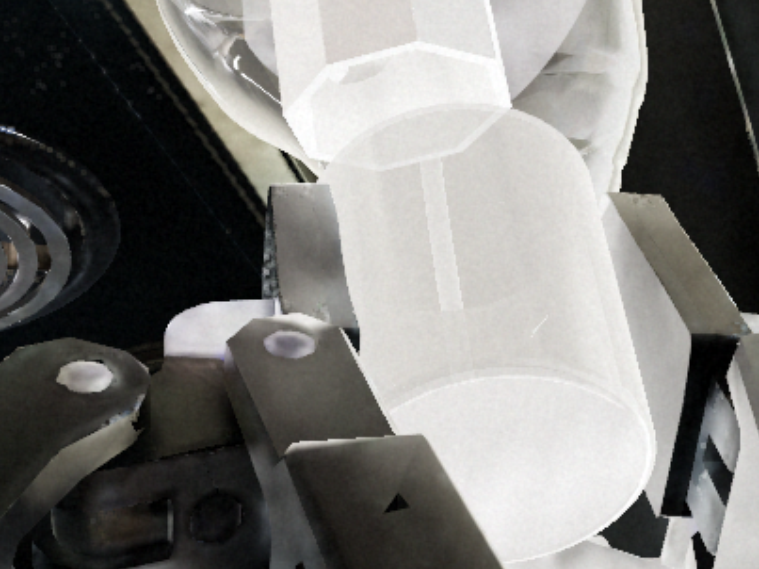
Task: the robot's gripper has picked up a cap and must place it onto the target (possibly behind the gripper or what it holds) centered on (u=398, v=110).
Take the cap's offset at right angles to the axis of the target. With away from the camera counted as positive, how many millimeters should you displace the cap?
-2.2 mm
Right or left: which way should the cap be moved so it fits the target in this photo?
left
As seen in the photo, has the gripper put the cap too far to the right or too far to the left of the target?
It has put it too far to the right.
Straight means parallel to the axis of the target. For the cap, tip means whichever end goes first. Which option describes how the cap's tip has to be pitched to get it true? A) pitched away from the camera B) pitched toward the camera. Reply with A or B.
B
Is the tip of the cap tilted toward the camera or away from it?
away
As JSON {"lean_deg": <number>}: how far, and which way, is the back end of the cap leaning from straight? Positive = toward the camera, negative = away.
{"lean_deg": 19.9}
